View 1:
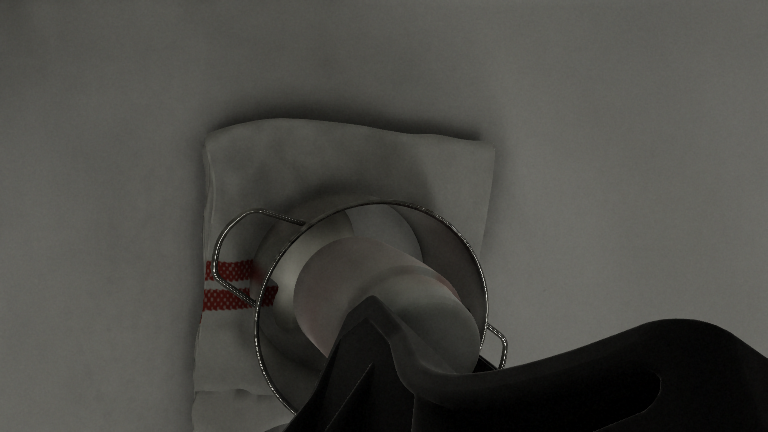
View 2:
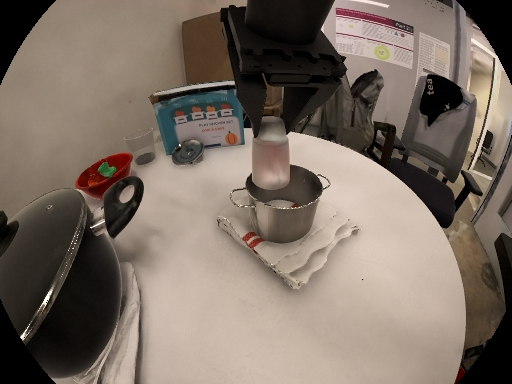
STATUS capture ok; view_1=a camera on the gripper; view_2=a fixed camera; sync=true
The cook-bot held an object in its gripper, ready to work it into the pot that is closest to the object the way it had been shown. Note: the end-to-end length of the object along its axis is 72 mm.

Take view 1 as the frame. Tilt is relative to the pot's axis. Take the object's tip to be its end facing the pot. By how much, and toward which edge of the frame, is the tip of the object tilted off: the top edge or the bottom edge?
2° toward the top edge
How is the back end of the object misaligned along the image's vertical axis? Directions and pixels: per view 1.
Tilted down
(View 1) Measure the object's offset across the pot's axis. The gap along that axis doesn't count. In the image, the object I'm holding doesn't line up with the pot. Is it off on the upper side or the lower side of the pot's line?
upper
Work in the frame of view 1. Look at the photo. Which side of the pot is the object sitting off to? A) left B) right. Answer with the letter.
A
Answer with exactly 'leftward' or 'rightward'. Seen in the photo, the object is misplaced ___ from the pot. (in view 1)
leftward
